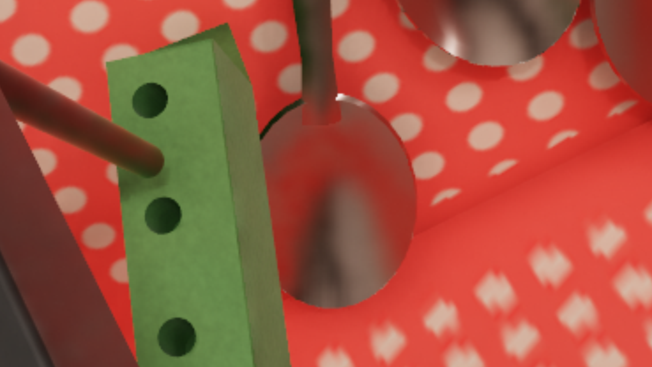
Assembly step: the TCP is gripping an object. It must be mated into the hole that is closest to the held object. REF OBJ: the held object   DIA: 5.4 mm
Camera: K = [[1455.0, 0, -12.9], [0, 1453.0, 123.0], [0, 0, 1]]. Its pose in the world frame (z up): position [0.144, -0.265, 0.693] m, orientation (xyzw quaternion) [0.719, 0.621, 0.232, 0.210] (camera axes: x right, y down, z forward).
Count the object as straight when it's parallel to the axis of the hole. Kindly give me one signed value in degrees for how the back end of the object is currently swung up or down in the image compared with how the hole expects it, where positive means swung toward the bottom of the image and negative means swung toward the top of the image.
+8°
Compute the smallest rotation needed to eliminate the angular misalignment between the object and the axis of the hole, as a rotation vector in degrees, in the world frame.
[4, -7, 0]
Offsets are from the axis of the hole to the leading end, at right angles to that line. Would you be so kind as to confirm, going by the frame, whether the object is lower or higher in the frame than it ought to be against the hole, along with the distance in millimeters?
Higher, 6 mm
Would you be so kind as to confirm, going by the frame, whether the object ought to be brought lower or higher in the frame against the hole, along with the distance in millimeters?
Lower, 6 mm
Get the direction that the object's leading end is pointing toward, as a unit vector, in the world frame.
[0.71, 0.31, -0.63]
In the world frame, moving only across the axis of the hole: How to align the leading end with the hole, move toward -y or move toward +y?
-y
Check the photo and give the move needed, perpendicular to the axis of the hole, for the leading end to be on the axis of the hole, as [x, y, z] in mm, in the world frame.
[3.7, -2.6, 3.8]
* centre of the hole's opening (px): (162,215)
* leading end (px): (147,161)
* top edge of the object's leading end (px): (146,144)
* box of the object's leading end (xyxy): [131, 144, 164, 178]
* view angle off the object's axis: 16°
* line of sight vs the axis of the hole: 22°
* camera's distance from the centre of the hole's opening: 24.2 cm
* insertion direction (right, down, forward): [0.41, 0.27, 0.87]
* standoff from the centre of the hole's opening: 14 mm
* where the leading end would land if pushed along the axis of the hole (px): (173,181)
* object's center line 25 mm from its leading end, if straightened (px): (93,117)
